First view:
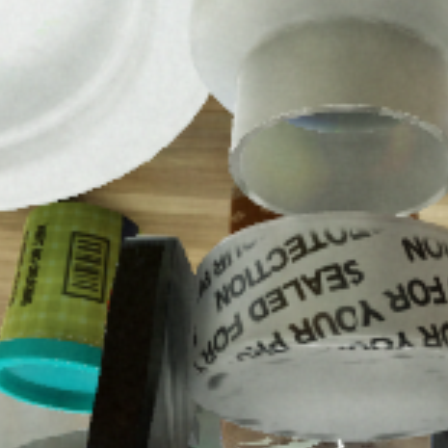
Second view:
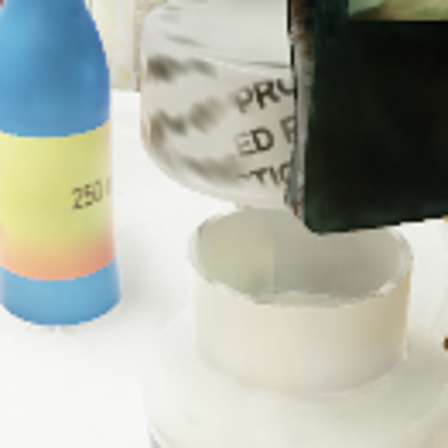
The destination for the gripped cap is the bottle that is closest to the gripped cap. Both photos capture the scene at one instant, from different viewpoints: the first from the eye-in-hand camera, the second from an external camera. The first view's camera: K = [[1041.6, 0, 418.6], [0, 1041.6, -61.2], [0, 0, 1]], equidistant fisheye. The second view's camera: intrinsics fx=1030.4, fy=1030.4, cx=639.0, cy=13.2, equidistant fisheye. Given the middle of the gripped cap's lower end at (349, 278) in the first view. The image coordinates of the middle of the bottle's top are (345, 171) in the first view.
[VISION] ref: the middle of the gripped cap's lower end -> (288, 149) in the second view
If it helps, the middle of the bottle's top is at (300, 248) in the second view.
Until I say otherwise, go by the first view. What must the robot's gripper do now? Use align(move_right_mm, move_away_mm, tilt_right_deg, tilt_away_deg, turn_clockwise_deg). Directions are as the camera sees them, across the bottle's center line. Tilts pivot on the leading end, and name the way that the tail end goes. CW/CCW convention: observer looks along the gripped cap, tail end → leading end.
align(-0.3, -2.2, 1, 1, 0)
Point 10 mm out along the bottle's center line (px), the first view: (346, 237)
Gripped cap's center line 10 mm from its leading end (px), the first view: (349, 350)
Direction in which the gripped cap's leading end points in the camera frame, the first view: [-0.04, -0.72, 0.70]
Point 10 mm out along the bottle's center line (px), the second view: (301, 181)
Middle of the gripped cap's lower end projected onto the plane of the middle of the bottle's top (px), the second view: (285, 251)
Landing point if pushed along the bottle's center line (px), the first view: (348, 179)
